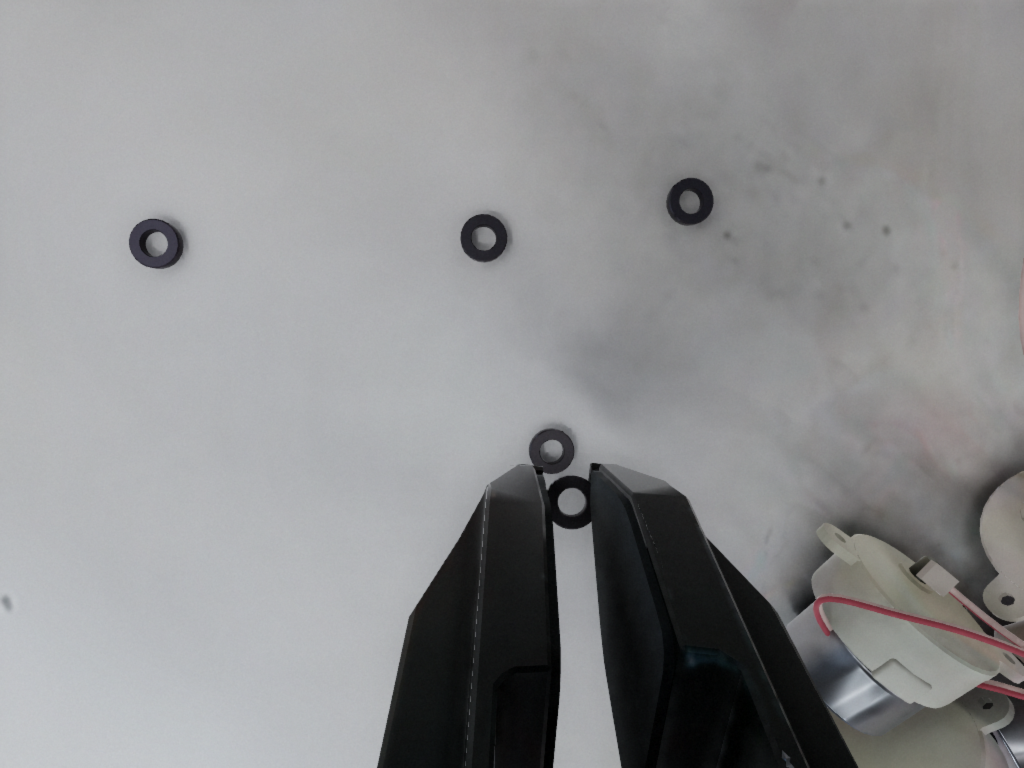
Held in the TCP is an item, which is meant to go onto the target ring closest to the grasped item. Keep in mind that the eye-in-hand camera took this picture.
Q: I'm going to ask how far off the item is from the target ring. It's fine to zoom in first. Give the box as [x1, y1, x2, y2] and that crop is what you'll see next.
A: [480, 400, 640, 560]
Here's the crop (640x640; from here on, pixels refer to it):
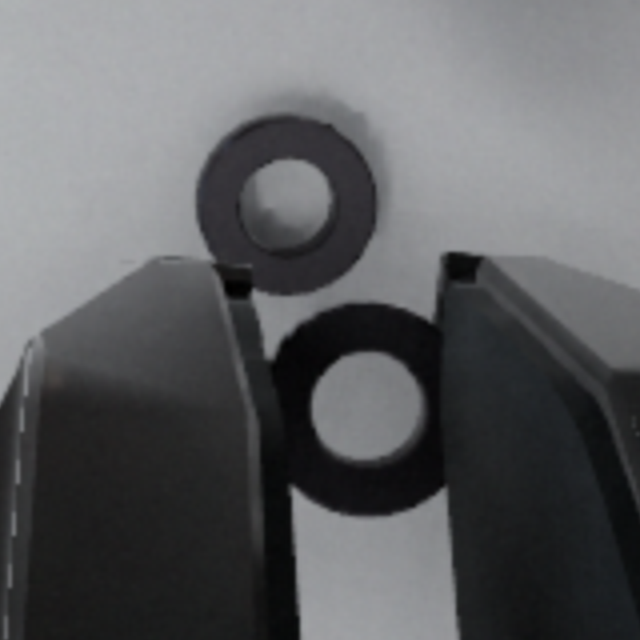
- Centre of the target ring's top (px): (289, 207)
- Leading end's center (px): (364, 403)
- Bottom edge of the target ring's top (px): (288, 297)
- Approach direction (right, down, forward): [-0.07, -0.07, 0.99]
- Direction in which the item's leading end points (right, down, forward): [0.01, 0.05, 1.00]
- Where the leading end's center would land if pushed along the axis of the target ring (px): (306, 314)
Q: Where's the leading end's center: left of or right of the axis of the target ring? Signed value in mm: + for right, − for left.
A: 1.0
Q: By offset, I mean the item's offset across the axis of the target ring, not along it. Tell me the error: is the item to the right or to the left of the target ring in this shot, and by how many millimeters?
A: To the right, 1.0 millimeters
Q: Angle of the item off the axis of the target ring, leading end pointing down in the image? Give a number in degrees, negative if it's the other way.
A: 7.0
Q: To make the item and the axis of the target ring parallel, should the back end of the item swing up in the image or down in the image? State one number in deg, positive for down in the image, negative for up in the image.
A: 7.0
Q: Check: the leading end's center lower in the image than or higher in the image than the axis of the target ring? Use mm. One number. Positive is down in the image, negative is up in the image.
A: 5.6
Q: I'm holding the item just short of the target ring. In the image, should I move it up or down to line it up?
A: up
